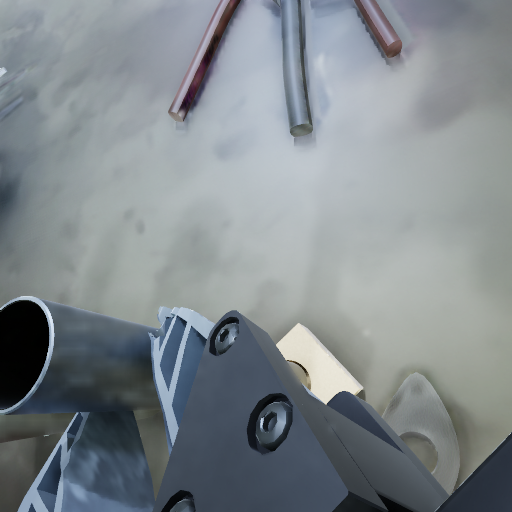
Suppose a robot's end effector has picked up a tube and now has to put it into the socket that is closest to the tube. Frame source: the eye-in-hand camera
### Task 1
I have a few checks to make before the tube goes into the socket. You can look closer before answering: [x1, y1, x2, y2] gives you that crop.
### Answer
[250, 340, 350, 440]
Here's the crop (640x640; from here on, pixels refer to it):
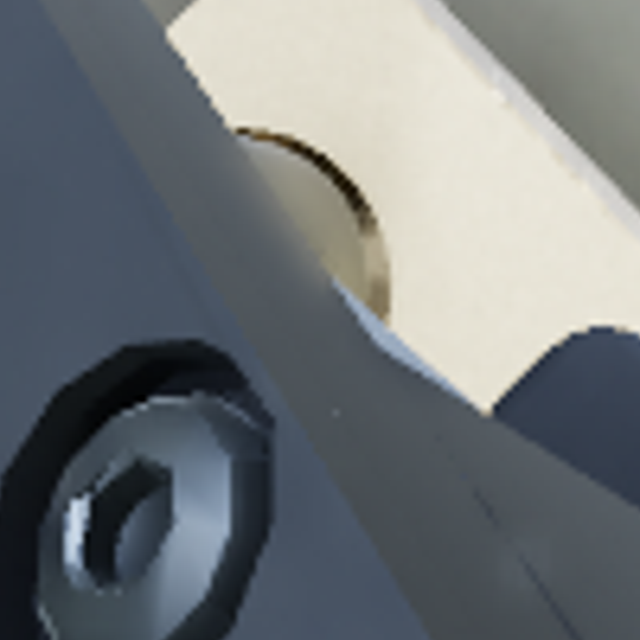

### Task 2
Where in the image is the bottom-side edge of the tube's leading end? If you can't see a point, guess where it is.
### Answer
[243, 417]

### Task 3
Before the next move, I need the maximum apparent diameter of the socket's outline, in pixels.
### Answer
309 px

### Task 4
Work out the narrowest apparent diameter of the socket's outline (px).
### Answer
284 px

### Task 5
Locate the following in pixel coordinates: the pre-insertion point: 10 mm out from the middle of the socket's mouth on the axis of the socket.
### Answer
[218, 281]

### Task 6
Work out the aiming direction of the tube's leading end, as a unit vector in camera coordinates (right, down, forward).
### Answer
[0.40, 0.32, 0.86]

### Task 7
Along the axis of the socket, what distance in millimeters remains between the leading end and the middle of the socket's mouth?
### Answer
Can't tell exactly from nearly end-on: about 0 to 7 mm. A side view would help.

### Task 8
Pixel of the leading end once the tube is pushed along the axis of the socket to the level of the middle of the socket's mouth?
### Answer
[249, 275]

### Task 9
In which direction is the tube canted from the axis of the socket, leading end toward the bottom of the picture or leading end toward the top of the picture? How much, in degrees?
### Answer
down, 3 degrees
